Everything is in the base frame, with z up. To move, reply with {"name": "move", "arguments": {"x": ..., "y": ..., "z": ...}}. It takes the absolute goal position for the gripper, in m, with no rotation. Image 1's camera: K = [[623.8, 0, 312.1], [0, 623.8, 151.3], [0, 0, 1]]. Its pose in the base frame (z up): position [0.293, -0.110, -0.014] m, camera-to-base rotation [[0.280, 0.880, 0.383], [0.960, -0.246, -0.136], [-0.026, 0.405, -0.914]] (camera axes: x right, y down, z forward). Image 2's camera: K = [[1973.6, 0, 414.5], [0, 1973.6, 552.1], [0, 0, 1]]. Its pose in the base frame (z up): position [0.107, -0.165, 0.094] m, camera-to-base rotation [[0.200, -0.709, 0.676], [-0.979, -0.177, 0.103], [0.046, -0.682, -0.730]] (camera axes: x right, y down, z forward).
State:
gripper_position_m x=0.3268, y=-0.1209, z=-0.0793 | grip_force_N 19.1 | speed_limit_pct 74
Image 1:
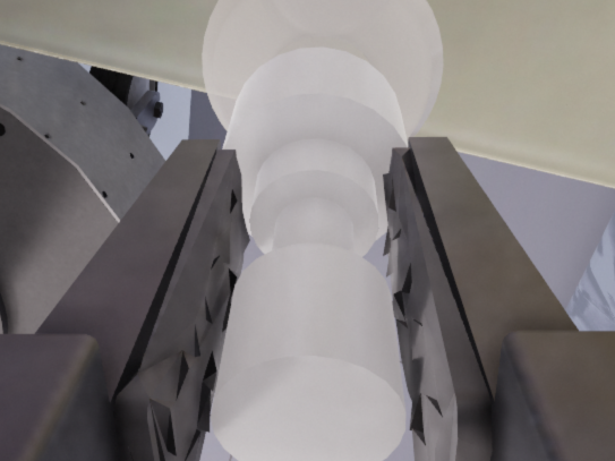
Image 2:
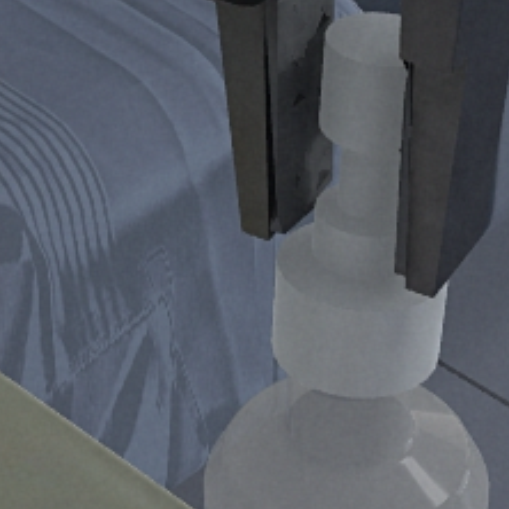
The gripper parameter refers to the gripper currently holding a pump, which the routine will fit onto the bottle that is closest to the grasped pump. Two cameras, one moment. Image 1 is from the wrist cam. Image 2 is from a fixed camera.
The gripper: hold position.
{"name": "move", "arguments": {"x": 0.3268, "y": -0.1209, "z": -0.0793}}
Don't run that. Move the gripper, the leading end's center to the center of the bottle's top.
{"name": "move", "arguments": {"x": 0.3264, "y": -0.1204, "z": -0.0940}}
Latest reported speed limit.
74%
